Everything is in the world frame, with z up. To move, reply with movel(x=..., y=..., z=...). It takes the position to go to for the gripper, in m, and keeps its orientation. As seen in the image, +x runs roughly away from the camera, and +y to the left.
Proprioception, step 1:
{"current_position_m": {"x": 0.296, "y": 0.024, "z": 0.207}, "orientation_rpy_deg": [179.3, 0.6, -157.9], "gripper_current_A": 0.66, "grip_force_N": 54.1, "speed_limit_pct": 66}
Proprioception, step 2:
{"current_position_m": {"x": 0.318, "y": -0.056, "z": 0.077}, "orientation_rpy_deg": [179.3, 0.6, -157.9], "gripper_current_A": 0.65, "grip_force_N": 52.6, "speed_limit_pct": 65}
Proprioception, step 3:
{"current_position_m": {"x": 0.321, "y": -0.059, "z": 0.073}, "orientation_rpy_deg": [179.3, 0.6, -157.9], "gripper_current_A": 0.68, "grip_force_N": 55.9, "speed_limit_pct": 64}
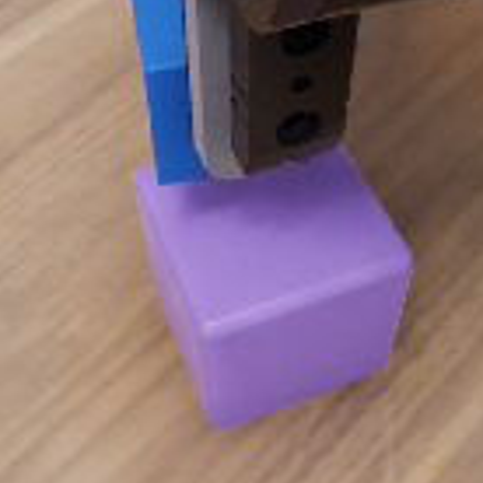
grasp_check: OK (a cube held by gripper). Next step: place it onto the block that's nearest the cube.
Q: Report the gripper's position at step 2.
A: {"x": 0.318, "y": -0.056, "z": 0.077}

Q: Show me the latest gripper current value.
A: 0.68 A

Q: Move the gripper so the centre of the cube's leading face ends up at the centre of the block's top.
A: movel(x=0.316, y=-0.067, z=0.056)
